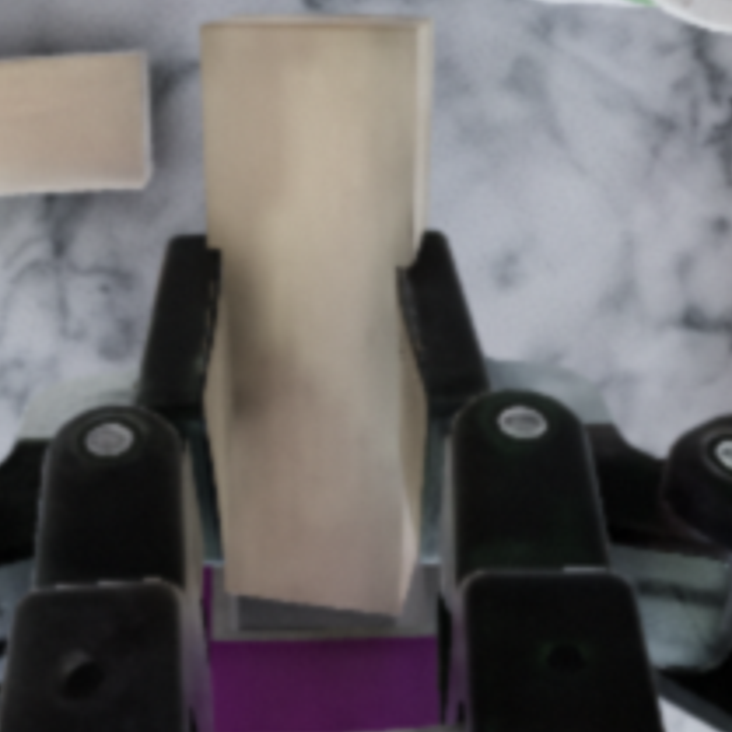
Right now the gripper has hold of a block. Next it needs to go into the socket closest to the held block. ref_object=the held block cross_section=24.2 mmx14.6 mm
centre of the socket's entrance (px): (326, 571)
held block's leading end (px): (323, 576)
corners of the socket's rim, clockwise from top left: (229, 519), (416, 515), (428, 625), (229, 630)
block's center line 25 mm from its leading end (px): (322, 415)
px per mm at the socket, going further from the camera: 5.9
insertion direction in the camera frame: [-0.04, 0.64, 0.77]
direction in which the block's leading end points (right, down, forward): [0.00, 0.91, 0.41]
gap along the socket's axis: 5.2 mm
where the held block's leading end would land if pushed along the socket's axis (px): (322, 593)
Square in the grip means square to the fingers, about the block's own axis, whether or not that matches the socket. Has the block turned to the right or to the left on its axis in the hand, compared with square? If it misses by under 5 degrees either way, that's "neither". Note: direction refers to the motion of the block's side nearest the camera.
left
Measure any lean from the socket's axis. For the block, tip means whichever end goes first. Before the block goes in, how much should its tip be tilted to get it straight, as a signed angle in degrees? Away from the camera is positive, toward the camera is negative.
+25.5°
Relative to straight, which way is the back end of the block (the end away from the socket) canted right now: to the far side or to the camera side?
Far side
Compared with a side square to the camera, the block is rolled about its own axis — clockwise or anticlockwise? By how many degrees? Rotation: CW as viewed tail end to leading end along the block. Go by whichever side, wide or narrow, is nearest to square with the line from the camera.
13.1 degrees clockwise
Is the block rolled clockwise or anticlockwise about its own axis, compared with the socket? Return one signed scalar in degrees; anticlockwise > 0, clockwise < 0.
-15.8
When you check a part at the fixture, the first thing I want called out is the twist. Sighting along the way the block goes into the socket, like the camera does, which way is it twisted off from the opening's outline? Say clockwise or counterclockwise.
clockwise
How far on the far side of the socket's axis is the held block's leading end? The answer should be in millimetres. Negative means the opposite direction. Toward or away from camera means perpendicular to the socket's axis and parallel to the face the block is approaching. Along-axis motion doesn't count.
-3.7
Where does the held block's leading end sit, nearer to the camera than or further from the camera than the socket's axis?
nearer
